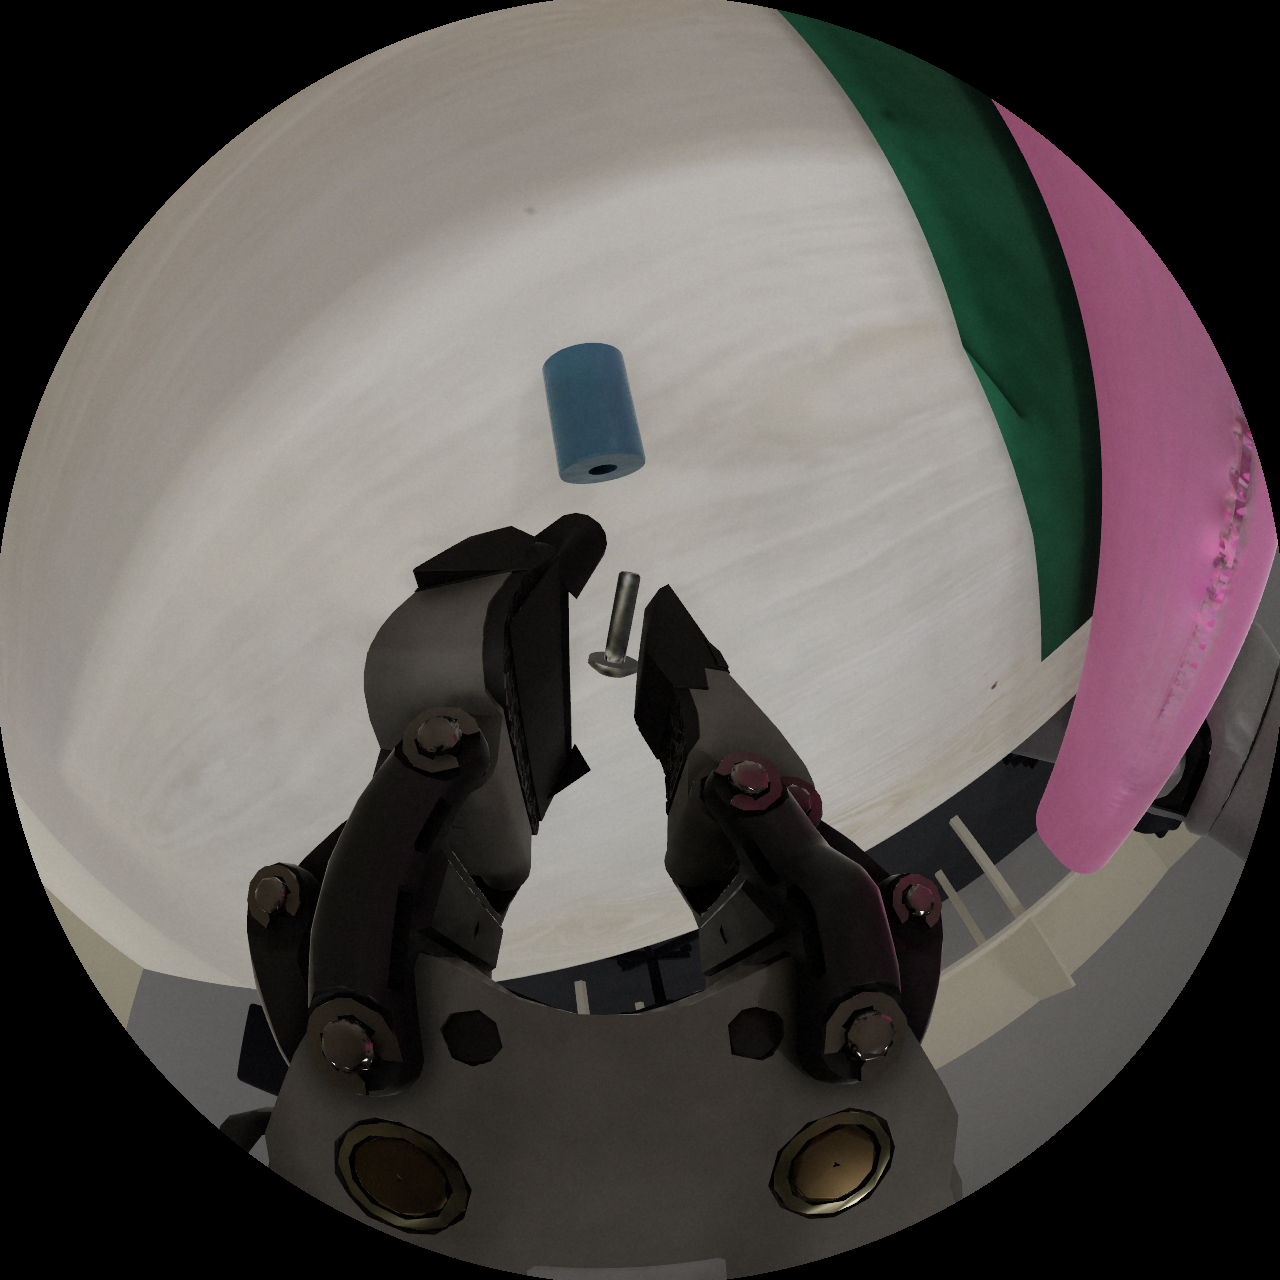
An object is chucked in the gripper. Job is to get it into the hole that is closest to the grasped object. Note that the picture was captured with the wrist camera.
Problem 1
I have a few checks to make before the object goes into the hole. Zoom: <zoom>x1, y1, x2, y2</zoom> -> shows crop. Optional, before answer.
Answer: <zoom>500, 390, 790, 680</zoom>
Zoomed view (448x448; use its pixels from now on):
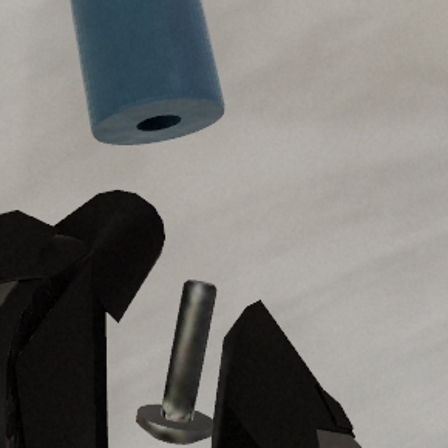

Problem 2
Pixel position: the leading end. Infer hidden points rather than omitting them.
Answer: [201, 282]

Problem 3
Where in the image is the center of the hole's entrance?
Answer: [158, 123]

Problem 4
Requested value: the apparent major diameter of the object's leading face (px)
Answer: 34

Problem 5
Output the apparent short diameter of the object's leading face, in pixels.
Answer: 3

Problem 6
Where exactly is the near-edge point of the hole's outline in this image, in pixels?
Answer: [157, 116]

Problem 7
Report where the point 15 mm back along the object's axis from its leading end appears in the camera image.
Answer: [182, 385]

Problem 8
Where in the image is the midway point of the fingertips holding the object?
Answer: [177, 347]

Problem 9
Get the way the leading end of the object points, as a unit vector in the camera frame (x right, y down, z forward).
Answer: [0.19, -0.95, -0.24]

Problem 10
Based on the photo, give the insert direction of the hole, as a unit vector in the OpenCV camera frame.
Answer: [-0.19, -0.98, -0.08]

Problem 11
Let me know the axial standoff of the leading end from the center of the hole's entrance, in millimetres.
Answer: 24

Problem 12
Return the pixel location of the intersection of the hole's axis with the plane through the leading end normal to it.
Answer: [189, 284]

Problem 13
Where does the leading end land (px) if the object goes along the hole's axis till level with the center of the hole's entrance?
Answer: [170, 122]

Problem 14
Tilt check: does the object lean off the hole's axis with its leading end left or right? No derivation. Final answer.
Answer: right

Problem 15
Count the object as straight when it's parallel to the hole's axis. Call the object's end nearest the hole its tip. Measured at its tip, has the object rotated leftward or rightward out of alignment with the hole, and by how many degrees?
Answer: Rightward, 21°

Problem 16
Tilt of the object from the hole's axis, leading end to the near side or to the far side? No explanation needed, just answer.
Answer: near side

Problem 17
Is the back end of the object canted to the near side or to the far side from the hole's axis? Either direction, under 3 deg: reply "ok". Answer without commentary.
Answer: far side

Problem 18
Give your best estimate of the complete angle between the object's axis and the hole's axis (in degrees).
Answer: 24
